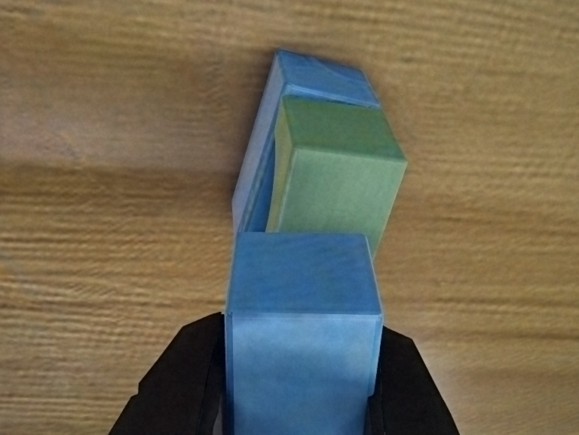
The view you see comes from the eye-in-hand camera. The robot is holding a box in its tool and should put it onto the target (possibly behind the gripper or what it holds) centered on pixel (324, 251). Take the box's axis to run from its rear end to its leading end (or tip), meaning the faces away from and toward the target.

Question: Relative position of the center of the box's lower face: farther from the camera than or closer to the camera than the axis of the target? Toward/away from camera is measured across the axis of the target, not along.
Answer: Farther
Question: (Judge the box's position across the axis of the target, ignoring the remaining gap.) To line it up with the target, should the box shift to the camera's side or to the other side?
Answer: the camera's side
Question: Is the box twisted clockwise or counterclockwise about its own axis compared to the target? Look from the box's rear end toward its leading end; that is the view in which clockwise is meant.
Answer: Counterclockwise
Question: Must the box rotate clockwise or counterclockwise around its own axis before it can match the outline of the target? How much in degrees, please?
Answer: Clockwise, 10°
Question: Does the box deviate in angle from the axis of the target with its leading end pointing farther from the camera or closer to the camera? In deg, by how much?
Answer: Farther, 6°
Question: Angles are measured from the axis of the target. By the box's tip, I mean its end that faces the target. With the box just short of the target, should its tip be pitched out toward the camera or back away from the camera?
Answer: Out toward the camera
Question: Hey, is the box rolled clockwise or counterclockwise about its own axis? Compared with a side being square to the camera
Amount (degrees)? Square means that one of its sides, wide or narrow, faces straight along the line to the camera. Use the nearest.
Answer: 0°
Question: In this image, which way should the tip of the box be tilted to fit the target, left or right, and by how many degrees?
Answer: Left, 6 degrees
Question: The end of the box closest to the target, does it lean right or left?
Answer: It leans right.
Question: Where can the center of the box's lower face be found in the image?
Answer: (296, 335)
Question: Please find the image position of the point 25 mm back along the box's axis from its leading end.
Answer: (293, 414)
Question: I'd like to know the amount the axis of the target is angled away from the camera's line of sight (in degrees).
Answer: 39°
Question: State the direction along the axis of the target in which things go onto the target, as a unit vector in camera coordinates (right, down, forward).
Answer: [-0.08, -0.57, 0.82]
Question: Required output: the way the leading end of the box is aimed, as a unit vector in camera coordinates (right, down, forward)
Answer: [0.04, -0.49, 0.87]
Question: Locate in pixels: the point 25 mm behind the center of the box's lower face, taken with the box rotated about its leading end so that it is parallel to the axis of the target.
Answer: (306, 421)
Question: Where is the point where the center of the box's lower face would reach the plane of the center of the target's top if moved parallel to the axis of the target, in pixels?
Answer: (287, 263)
